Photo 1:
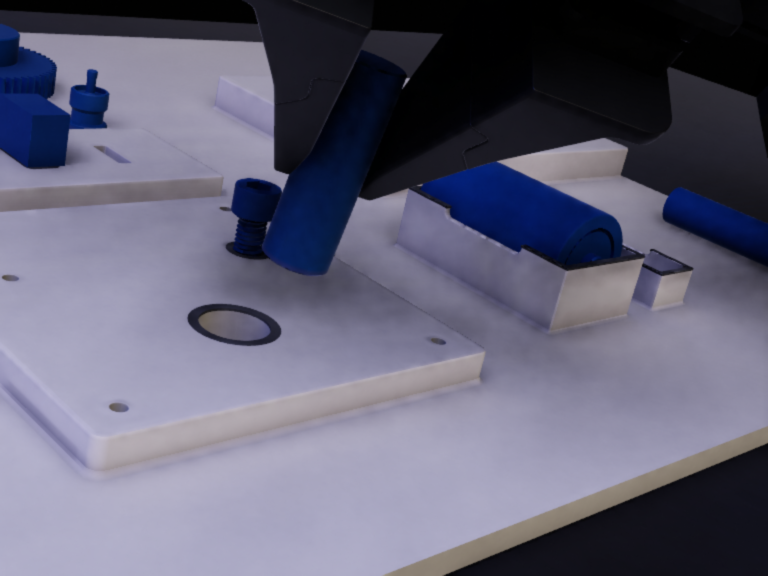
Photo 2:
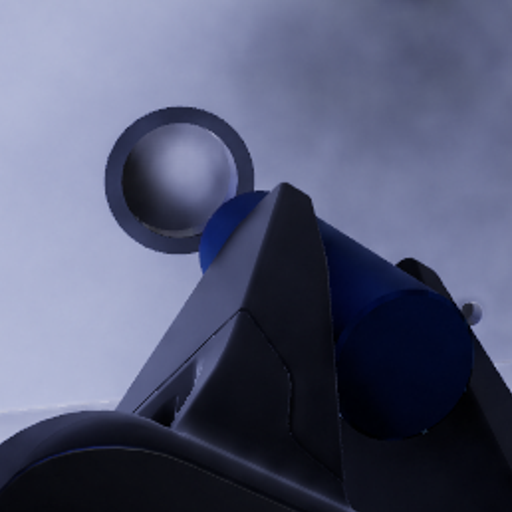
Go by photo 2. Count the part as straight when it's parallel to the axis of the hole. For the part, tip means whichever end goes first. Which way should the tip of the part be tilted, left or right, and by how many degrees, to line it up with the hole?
Right, 8 degrees
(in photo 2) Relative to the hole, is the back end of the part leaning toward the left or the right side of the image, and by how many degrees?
Toward the right side, 8 degrees
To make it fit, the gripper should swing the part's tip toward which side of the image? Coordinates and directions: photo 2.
Right
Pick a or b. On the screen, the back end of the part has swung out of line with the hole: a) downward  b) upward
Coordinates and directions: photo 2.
a
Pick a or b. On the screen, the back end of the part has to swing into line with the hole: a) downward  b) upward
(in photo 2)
b
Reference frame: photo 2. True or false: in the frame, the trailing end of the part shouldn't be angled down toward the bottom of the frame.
True
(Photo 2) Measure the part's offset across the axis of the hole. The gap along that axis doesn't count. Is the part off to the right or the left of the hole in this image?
The right
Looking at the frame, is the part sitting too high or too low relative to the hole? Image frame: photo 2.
Too low
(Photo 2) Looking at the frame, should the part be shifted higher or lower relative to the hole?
Higher
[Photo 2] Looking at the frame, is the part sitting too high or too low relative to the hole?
Too low
